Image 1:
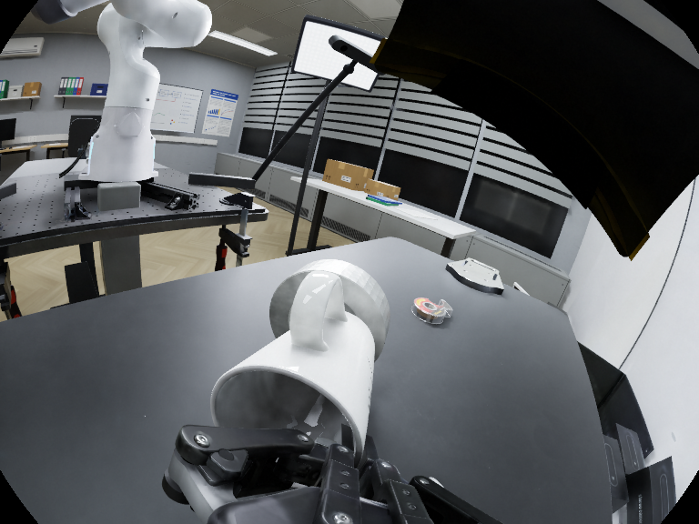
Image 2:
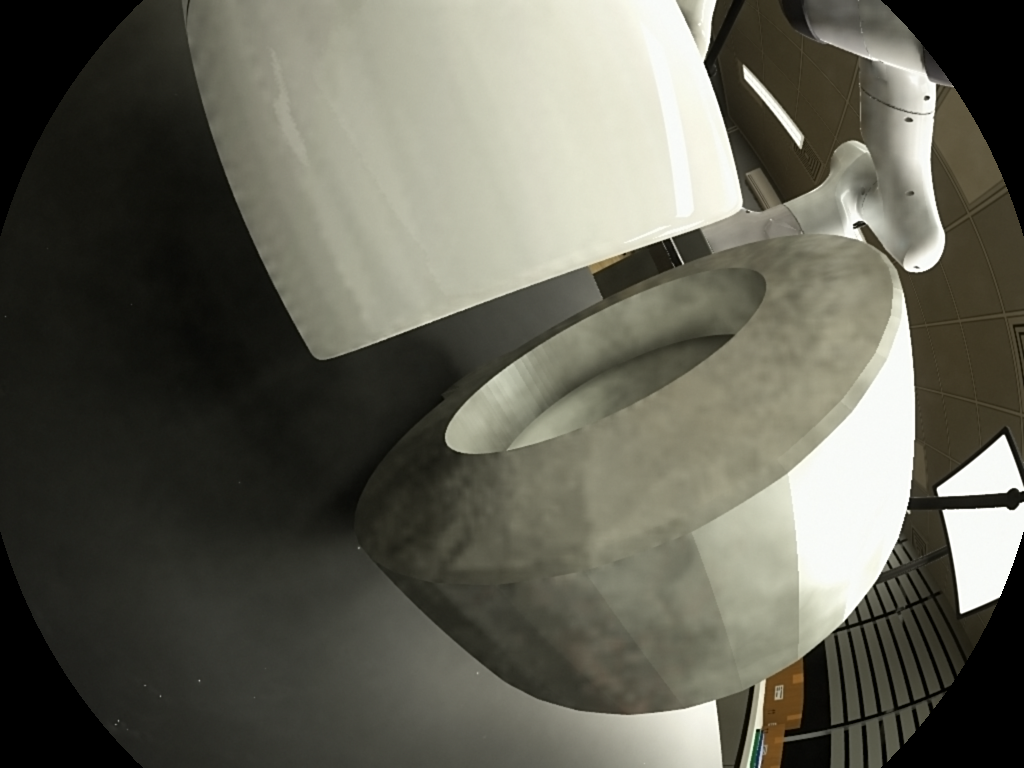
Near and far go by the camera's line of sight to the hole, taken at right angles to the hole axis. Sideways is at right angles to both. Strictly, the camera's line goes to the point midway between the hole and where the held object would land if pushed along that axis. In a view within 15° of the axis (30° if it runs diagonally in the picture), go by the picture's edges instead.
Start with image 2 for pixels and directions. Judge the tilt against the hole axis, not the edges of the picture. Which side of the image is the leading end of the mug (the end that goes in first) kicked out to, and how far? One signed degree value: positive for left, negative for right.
10°
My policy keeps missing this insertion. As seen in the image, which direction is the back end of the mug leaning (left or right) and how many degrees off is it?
Right, 10 degrees
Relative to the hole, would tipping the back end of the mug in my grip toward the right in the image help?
No
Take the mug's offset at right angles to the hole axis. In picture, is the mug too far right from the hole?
No
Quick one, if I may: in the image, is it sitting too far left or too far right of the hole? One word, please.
left
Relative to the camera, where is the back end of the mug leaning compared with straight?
Toward the camera
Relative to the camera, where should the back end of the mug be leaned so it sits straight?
Away from the camera
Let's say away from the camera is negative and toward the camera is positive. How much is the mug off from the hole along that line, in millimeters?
+20 mm
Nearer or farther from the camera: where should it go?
farther
